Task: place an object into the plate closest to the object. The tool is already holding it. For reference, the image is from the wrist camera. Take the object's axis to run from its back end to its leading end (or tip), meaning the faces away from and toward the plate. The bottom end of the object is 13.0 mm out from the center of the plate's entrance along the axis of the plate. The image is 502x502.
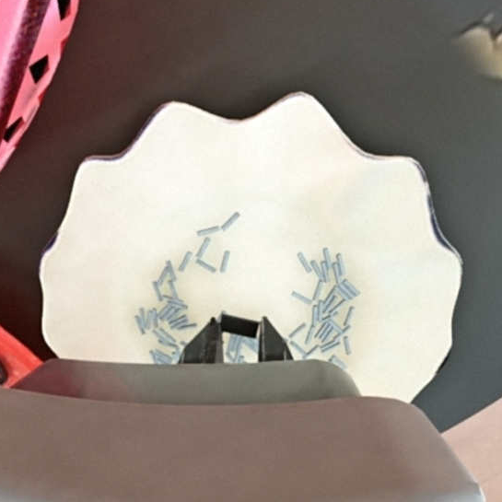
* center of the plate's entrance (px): [245, 333]
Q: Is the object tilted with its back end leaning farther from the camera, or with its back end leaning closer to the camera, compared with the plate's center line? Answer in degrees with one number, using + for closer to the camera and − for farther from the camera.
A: +7
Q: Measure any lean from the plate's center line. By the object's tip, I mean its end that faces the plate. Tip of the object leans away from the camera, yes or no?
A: Yes
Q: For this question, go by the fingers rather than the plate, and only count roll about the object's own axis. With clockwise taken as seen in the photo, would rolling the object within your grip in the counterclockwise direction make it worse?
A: No
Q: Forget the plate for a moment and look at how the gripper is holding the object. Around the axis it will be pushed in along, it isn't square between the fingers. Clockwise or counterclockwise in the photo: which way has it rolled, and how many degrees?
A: clockwise, 17 degrees
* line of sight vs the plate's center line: 29°
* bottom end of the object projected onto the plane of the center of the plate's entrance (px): [241, 310]
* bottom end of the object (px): [239, 324]
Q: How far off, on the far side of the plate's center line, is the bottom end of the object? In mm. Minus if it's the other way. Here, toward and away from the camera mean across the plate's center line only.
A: -11
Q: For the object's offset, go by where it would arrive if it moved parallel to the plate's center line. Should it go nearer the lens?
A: No
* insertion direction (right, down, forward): [0.04, -0.17, 0.98]
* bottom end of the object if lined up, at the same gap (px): [243, 348]
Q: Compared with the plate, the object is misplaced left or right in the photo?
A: Left
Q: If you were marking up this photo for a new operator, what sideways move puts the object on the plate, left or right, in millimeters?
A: Right, 3 mm
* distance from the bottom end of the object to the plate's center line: 11 mm
